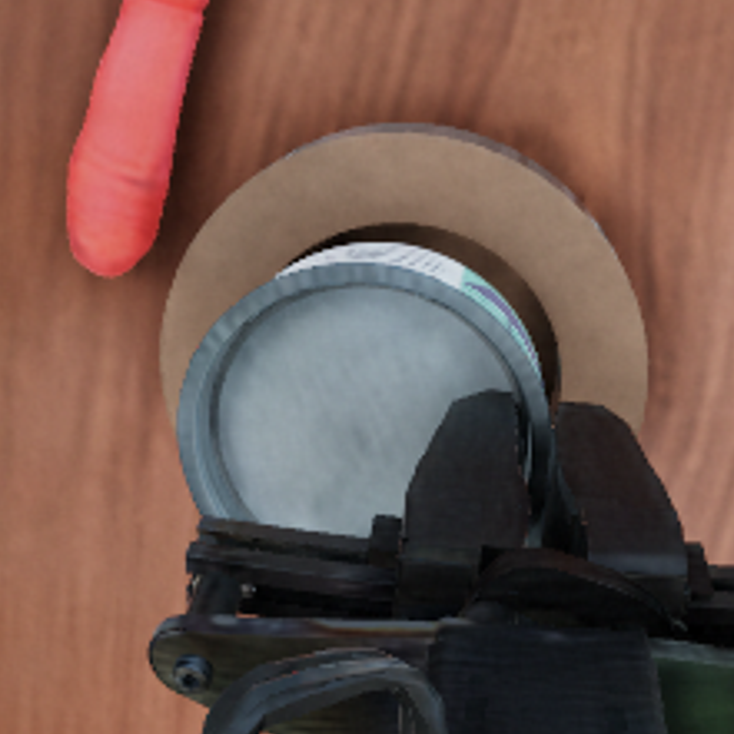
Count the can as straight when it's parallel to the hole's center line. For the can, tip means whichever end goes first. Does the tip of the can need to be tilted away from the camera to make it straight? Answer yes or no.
no
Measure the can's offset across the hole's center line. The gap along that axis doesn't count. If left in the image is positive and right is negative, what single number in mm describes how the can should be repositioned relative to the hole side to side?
-3 mm
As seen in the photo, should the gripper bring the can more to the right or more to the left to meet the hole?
It should bring it more to the right.
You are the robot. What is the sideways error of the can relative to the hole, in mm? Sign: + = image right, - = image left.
-3 mm
